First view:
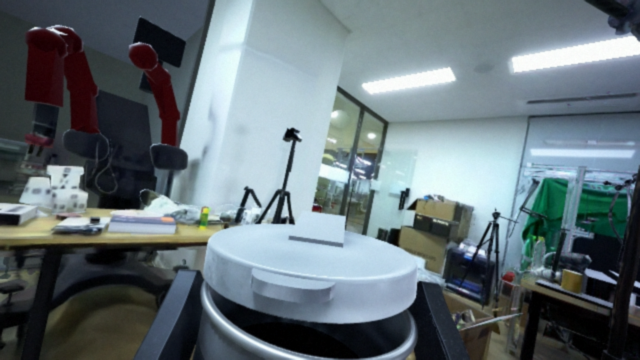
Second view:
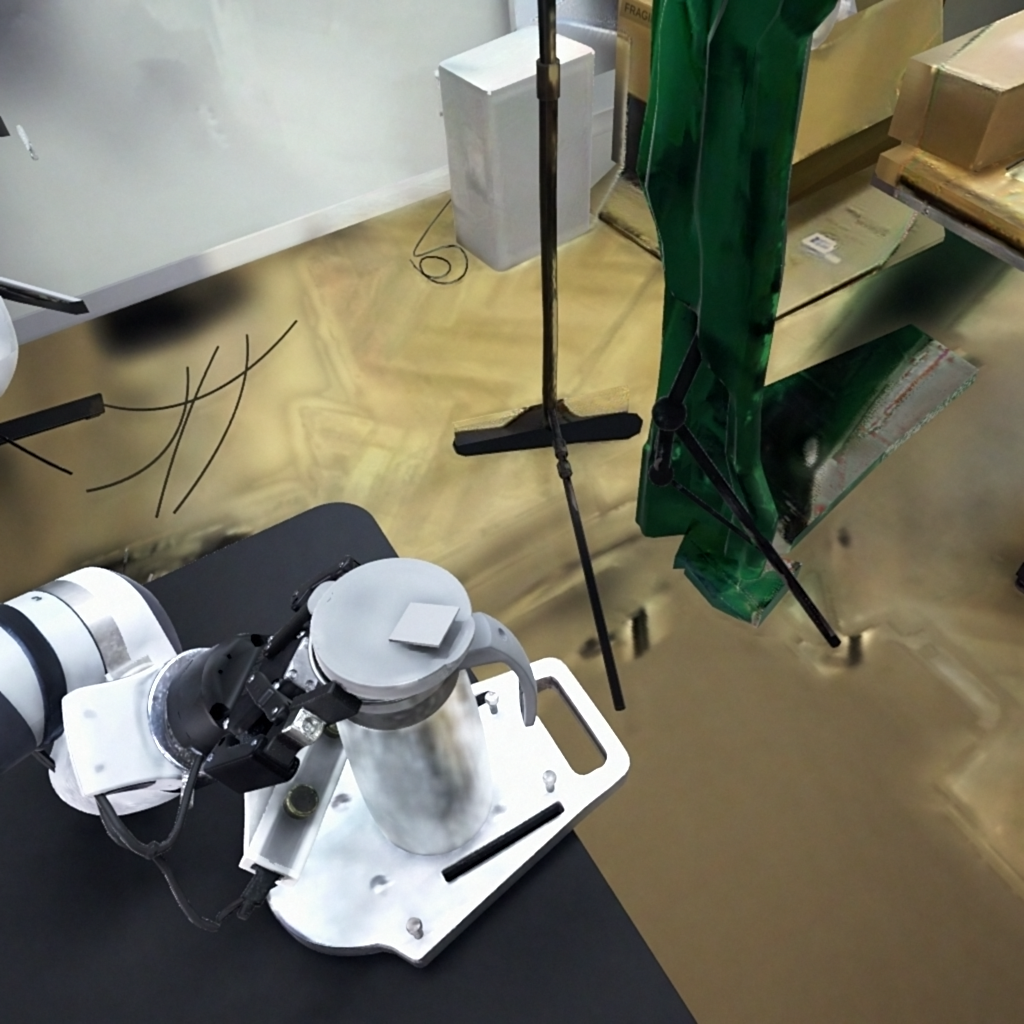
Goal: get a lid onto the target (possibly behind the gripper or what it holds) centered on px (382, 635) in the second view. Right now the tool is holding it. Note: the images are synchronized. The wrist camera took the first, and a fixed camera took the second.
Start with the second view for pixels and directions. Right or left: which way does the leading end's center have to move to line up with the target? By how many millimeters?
6.5 mm left
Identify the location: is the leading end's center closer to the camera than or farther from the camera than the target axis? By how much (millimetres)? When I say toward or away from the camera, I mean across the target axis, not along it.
3.1 mm closer
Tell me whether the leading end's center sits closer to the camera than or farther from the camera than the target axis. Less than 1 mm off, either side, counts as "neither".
Closer
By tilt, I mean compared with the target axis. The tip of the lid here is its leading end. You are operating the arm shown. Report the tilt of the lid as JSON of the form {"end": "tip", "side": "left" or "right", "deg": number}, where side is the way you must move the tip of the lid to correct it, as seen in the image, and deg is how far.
{"end": "tip", "side": "right", "deg": 3.2}
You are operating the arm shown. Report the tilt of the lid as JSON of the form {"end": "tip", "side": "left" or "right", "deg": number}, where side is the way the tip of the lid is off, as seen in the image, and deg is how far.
{"end": "tip", "side": "left", "deg": 3.2}
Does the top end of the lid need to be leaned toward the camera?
Yes
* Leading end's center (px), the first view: (311, 270)
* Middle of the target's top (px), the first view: (310, 287)
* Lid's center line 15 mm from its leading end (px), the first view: (315, 236)
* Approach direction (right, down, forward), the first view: [-0.20, 0.98, -0.03]
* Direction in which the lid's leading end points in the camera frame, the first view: [-0.12, 0.99, -0.04]
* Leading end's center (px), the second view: (394, 631)
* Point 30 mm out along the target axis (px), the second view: (373, 605)
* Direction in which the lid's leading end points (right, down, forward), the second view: [0.02, 0.70, 0.72]
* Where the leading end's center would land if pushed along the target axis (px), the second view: (395, 636)
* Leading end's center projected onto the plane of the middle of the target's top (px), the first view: (308, 280)
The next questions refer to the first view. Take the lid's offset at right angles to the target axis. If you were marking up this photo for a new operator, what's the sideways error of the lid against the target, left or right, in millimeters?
Left, 1.4 mm
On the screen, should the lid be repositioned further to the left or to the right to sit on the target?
It should be repositioned further to the right.
